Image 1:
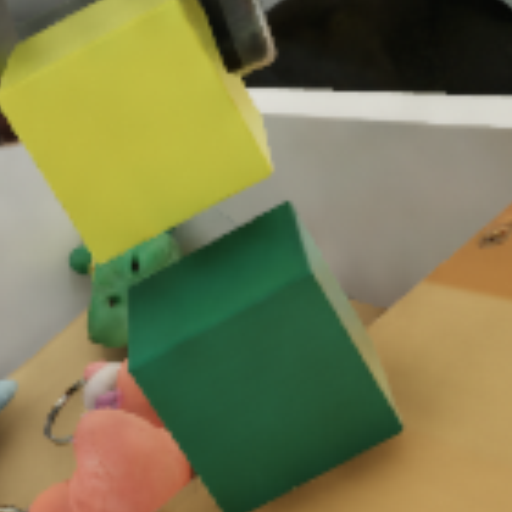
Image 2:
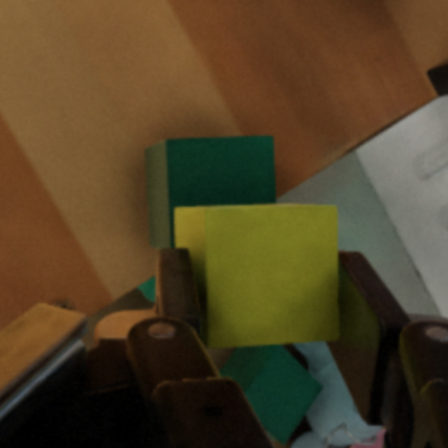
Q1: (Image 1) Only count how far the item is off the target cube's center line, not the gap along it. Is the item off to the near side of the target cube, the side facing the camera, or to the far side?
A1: far

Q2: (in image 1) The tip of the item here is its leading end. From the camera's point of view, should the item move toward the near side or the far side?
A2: Toward the near side.

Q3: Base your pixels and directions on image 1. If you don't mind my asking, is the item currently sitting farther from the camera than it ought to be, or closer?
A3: farther
